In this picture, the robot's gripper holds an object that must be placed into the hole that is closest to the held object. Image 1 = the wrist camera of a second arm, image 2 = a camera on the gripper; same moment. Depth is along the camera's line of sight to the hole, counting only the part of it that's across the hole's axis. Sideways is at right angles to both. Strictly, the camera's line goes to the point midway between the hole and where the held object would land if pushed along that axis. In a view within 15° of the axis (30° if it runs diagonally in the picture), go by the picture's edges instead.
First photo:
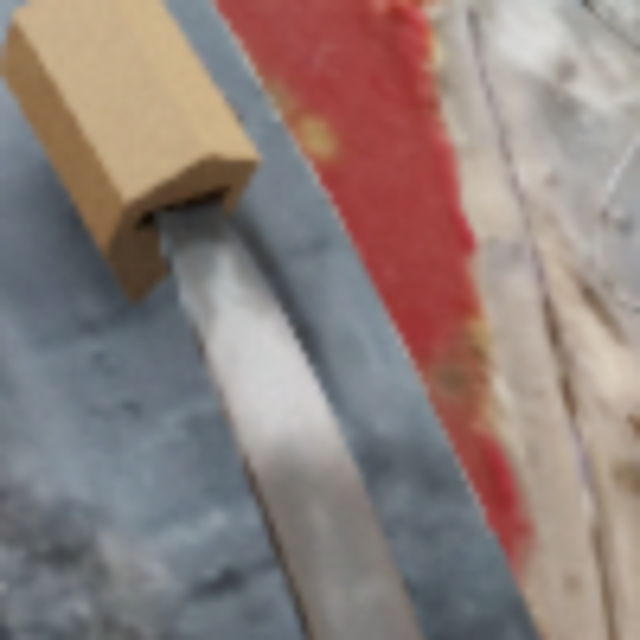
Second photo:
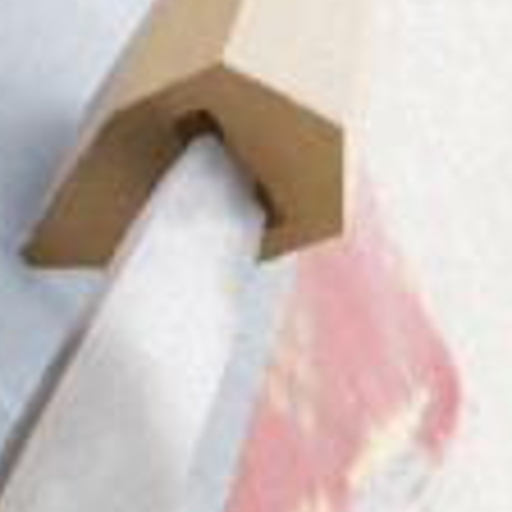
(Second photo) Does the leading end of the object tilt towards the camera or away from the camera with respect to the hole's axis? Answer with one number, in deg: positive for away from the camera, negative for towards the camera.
5

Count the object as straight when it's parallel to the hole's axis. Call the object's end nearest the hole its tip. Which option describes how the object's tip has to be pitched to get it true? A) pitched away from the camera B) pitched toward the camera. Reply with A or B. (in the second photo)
B

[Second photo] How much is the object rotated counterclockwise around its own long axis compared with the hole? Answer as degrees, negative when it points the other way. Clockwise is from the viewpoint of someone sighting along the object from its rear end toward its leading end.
0

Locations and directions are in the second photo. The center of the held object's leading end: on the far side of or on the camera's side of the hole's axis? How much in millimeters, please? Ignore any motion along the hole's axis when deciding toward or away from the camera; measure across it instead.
Camera's side, 0.2 mm

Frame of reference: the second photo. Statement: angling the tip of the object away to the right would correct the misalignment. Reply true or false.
false

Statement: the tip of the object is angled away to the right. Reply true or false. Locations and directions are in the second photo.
true

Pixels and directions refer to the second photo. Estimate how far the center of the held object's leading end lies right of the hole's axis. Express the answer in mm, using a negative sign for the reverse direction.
0.5
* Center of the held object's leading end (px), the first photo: [186, 210]
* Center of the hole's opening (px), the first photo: [182, 208]
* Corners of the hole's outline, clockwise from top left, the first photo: [140, 213], [231, 184], [222, 202], [132, 231]
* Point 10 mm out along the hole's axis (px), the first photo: [207, 250]
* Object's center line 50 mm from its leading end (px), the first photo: [286, 437]
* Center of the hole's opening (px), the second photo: [229, 172]
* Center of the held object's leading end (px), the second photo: [232, 176]
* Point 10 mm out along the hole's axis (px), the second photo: [217, 212]
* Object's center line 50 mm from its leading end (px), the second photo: [141, 372]
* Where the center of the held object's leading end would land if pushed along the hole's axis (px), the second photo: [233, 172]
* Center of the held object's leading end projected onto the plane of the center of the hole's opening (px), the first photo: [184, 206]
